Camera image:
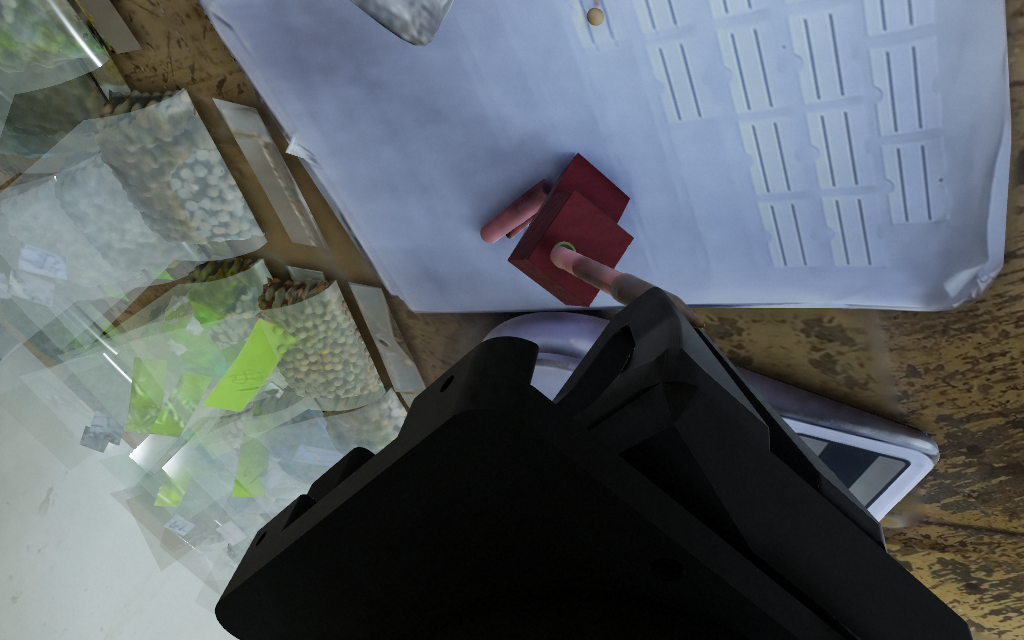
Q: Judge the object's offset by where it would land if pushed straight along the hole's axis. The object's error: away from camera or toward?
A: Toward the camera.

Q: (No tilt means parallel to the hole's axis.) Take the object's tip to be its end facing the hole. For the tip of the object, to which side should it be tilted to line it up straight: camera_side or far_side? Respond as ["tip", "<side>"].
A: ["tip", "camera_side"]

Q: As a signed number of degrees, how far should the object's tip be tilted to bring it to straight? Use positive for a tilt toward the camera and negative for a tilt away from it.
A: +8°

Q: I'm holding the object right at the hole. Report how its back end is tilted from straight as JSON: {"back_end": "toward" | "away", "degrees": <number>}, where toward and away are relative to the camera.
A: {"back_end": "toward", "degrees": 8}

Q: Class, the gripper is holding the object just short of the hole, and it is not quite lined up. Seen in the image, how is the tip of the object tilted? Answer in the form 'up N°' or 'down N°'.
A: up 8°
